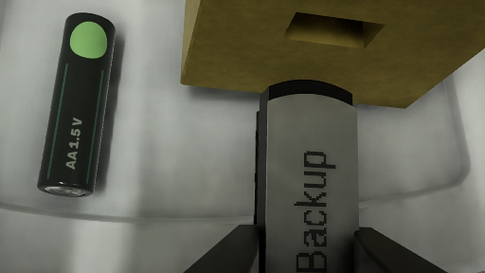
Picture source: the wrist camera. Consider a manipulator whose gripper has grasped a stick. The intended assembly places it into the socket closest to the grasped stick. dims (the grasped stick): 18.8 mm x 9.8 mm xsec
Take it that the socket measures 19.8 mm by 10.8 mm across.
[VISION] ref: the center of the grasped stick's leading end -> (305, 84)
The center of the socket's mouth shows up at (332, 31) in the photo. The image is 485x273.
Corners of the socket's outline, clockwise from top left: (296, 11), (386, 24), (364, 49), (281, 38)
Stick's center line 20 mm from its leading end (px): (305, 179)
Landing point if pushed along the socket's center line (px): (304, 32)
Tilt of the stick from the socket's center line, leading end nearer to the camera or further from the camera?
Nearer
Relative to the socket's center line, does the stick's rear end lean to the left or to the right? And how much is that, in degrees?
2° left
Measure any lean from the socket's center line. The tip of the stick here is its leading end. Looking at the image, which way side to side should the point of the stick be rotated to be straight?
Left
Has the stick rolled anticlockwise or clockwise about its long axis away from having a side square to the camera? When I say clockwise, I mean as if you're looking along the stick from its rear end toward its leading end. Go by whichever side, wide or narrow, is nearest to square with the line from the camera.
Clockwise
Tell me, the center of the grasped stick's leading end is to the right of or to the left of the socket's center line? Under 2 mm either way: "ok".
Left
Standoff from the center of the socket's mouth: 12 mm
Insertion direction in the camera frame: [0.02, -0.94, 0.34]
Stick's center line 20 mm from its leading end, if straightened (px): (307, 176)
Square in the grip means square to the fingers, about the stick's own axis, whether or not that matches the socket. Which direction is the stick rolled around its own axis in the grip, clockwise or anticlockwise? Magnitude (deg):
15° clockwise
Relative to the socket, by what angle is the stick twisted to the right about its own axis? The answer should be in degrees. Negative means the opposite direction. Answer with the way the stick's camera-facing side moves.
+1
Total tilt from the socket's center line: 8°
